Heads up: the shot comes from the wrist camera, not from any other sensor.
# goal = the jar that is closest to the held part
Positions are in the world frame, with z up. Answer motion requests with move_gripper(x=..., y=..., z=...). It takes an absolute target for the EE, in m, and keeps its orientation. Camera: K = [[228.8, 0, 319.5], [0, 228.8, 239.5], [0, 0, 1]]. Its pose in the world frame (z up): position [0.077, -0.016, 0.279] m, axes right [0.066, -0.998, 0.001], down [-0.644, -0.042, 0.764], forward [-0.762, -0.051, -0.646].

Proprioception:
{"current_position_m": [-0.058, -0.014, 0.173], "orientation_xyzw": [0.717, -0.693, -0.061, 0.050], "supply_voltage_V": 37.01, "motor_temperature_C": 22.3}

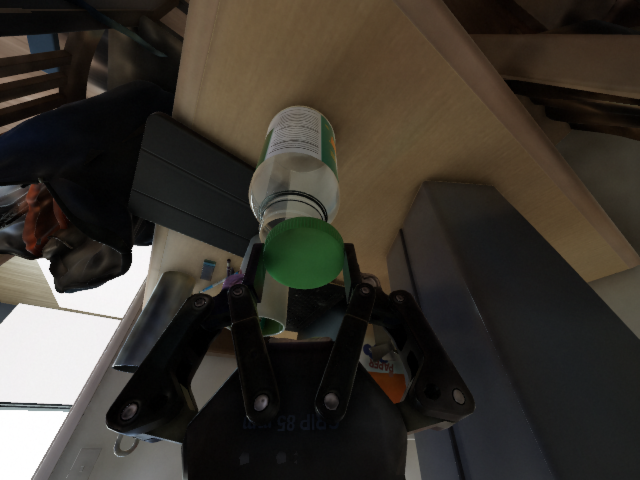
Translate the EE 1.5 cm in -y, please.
move_gripper(x=-0.058, y=-0.029, z=0.173)
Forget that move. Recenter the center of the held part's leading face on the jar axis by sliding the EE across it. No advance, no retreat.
move_gripper(x=-0.055, y=-0.003, z=0.173)
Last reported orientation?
[0.717, -0.693, -0.061, 0.050]
